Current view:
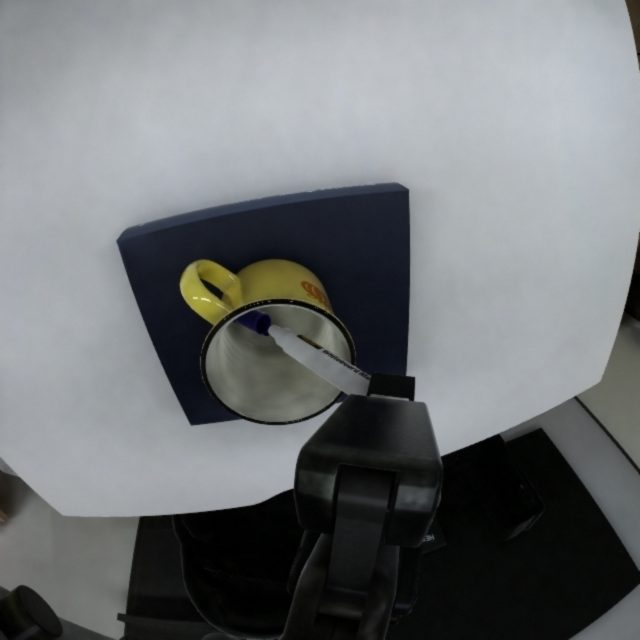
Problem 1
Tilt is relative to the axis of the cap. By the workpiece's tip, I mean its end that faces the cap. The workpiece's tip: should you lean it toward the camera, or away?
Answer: toward

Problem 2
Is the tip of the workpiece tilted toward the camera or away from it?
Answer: away

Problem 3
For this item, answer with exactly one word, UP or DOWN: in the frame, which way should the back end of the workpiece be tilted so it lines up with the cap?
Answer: UP

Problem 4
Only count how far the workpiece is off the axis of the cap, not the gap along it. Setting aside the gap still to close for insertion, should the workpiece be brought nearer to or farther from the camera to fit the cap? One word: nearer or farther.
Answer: farther

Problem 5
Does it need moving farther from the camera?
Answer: Yes.

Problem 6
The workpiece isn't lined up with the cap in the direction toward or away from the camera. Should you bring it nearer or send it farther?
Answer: Farther
